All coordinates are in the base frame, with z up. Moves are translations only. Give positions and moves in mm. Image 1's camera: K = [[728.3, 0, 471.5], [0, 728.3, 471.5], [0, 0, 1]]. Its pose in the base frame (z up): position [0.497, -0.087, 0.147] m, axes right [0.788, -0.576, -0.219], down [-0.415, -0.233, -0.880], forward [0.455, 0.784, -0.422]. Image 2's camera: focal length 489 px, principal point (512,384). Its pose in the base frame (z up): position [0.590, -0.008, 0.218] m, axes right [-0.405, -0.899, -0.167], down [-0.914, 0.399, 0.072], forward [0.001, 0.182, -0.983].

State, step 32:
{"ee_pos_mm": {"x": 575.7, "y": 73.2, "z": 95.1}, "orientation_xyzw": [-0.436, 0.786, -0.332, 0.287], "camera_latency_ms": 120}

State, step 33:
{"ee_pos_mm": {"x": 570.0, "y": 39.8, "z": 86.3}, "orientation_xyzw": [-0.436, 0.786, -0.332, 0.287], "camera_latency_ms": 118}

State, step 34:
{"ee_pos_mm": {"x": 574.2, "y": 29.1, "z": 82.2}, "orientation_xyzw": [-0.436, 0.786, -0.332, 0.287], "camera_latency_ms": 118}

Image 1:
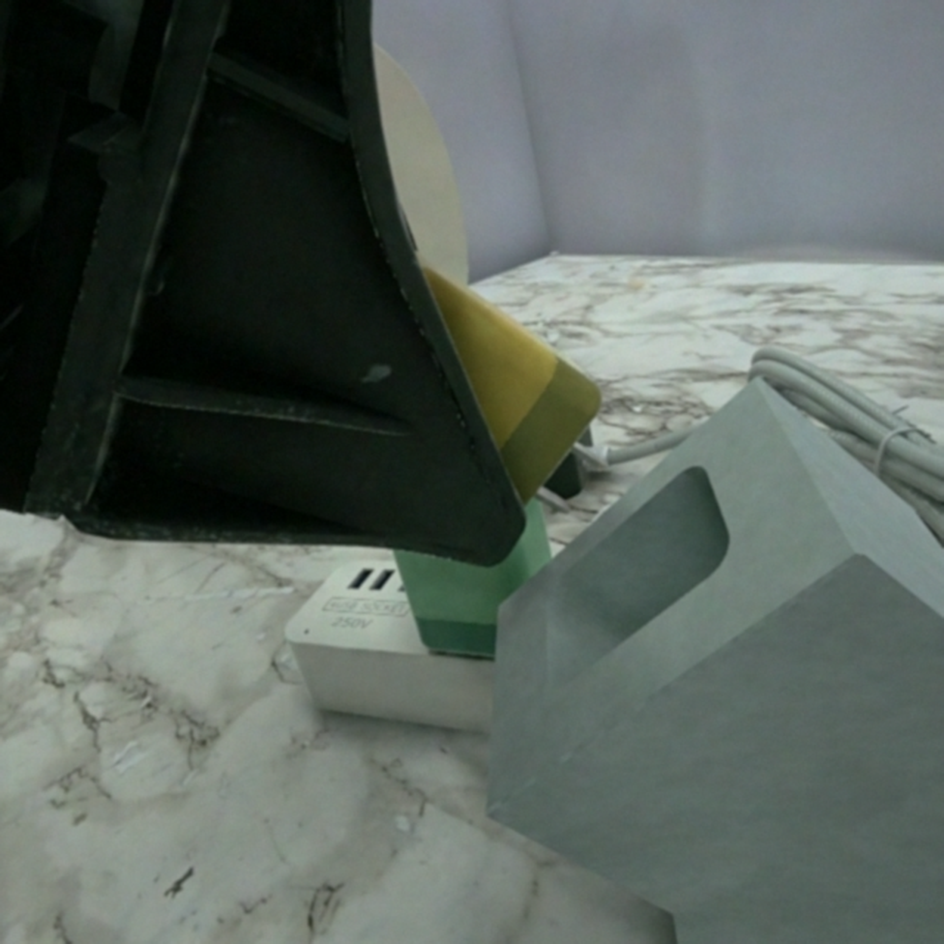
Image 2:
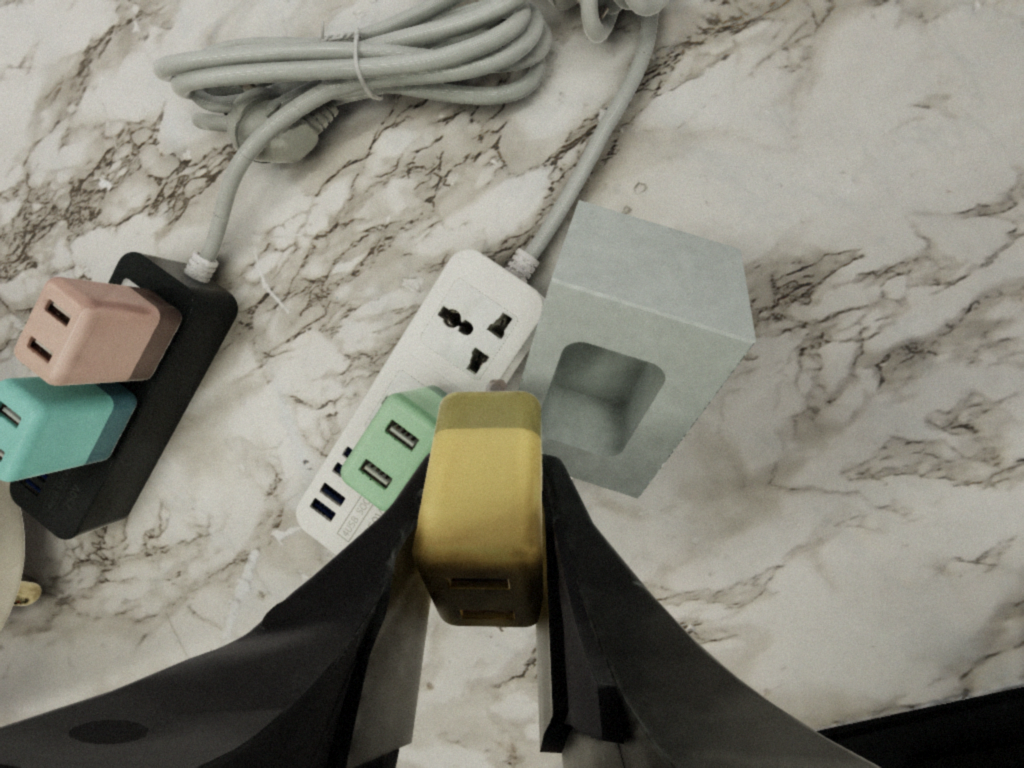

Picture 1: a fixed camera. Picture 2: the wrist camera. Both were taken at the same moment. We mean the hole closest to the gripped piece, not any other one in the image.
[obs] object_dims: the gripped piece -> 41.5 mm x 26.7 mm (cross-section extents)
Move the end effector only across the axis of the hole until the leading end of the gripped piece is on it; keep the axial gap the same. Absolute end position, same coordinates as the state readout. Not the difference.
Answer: {"x": 556.7, "y": 5.4, "z": 81.4}
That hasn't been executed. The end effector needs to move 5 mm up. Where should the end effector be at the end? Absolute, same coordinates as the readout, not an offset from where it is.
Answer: {"x": 574.2, "y": 29.1, "z": 87.2}
